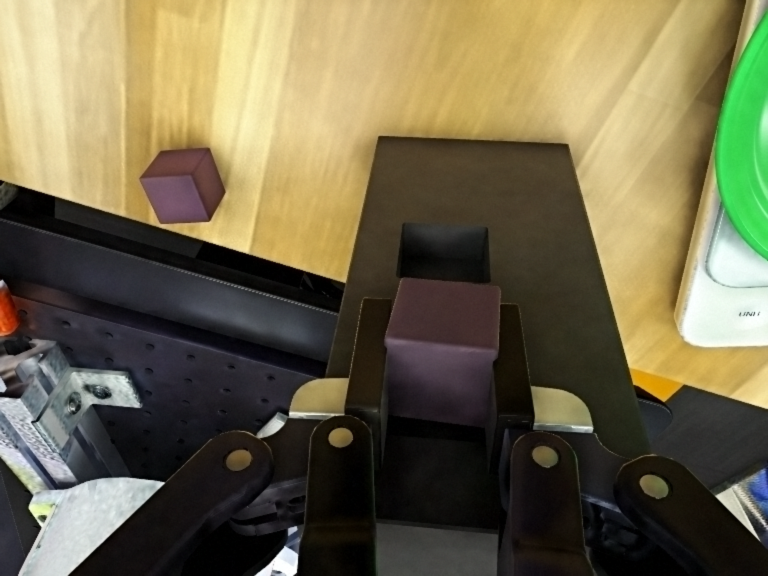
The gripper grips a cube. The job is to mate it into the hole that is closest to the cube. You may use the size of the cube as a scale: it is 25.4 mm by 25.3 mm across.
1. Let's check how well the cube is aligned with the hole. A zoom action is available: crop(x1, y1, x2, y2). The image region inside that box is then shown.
crop(320, 240, 570, 490)
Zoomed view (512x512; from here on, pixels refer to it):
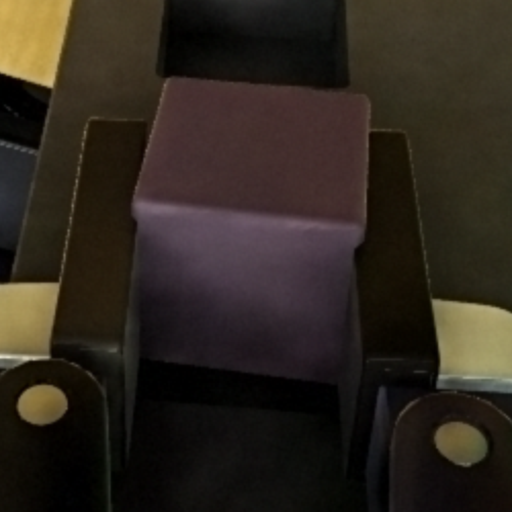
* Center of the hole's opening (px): (243, 306)
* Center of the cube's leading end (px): (246, 300)
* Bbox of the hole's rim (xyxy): [113, 211, 367, 417]
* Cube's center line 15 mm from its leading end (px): (253, 211)
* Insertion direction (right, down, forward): [0.01, 0.74, 0.68]
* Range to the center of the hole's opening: 15.7 cm
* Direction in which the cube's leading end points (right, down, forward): [0.01, 0.81, 0.58]
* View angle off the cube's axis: 45 deg
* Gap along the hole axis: 1.8 mm
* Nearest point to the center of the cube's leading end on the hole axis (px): (243, 297)
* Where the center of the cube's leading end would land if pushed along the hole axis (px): (246, 308)
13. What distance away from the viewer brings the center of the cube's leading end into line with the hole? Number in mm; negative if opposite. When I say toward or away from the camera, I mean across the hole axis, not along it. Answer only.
0.3
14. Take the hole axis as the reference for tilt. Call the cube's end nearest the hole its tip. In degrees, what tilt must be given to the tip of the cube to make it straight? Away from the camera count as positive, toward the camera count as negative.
+7°
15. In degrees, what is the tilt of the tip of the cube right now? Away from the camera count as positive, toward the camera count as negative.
-7°
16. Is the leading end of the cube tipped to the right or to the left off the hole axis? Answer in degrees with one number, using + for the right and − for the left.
1
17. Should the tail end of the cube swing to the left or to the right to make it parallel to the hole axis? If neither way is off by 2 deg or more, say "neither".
neither
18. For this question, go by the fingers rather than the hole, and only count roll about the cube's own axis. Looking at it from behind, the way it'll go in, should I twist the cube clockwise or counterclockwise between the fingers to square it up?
counterclockwise
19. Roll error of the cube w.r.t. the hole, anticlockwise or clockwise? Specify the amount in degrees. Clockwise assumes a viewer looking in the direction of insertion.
5 deg clockwise
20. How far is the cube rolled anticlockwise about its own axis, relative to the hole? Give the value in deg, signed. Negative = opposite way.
-5
